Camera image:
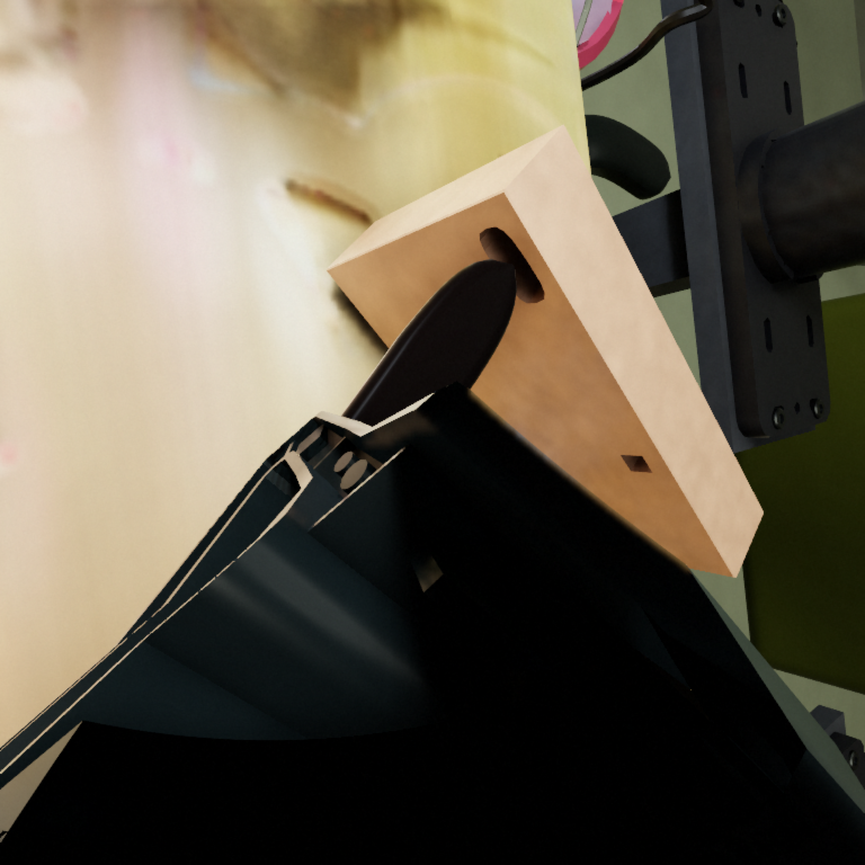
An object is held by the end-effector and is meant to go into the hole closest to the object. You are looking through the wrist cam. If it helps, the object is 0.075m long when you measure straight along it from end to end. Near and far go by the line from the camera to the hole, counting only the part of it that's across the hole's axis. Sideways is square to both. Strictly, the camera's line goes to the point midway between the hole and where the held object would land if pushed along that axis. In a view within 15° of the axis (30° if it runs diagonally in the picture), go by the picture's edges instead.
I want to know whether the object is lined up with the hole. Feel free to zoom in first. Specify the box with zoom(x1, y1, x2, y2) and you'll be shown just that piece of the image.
zoom(300, 110, 660, 470)
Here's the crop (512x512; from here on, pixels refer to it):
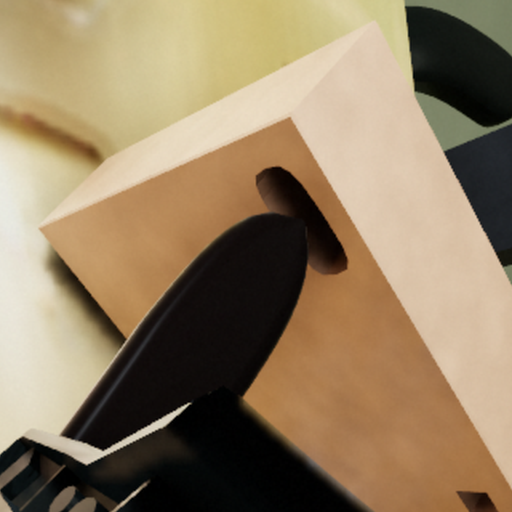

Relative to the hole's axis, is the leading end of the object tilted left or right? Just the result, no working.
left

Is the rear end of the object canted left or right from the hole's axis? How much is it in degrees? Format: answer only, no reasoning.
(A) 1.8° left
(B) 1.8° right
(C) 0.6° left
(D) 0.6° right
B

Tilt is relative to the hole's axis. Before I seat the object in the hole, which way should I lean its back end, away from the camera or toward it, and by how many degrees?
Toward the camera, by 2.6 degrees.

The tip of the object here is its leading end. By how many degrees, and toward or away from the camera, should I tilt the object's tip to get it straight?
2.6 degrees, away from the camera.

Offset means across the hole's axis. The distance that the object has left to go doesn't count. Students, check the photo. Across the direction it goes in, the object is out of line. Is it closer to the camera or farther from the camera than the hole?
Closer

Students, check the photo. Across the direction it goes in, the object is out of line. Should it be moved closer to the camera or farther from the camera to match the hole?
Farther

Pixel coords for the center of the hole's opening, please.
[302, 223]

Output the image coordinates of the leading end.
[290, 227]

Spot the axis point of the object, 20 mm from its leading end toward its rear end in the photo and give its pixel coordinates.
[208, 335]

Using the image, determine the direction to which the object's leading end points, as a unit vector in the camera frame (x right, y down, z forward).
[0.55, -0.75, 0.37]

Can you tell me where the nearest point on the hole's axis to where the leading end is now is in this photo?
[278, 252]

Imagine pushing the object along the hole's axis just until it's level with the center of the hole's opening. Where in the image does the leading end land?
[315, 197]
